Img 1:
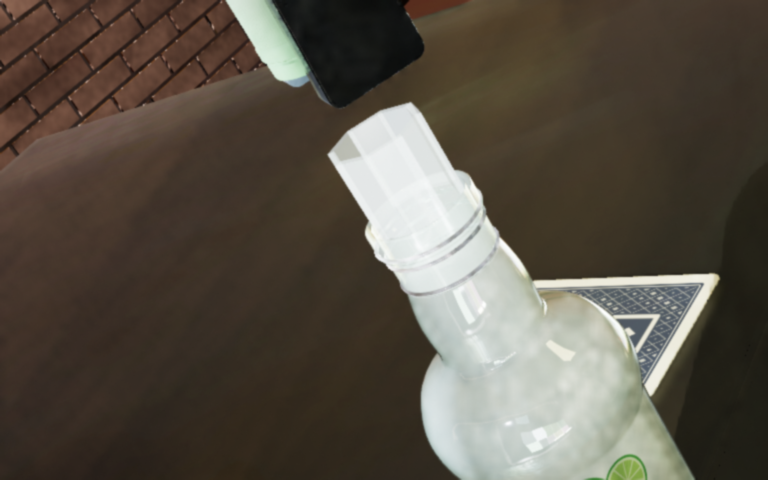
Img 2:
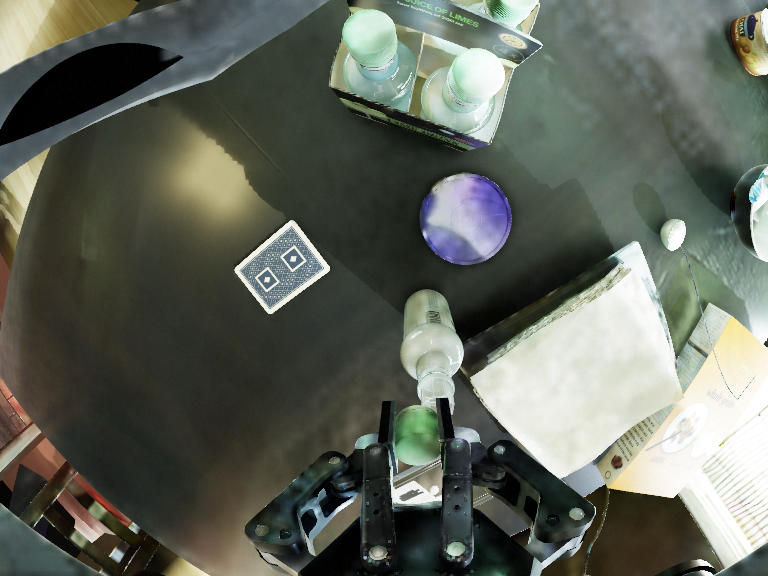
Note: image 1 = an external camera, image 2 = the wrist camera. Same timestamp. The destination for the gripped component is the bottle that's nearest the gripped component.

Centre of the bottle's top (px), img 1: (373, 133)
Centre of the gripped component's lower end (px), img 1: (329, 45)
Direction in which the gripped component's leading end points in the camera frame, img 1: [0.49, 0.77, 0.41]
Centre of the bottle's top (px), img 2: (437, 408)
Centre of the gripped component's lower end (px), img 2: (417, 422)
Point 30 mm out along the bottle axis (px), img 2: (441, 442)
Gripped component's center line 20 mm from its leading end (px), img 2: (417, 446)
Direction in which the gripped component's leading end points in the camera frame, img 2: [0.06, -0.33, 0.94]
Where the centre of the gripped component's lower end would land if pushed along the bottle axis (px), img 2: (416, 405)
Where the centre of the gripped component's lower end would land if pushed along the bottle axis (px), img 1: (369, 111)
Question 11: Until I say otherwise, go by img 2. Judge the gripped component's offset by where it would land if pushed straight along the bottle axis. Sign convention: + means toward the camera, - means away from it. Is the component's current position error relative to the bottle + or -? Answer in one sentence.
The error is +.
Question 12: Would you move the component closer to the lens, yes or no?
No
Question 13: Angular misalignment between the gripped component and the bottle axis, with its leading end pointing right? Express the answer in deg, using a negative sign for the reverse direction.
-0.2
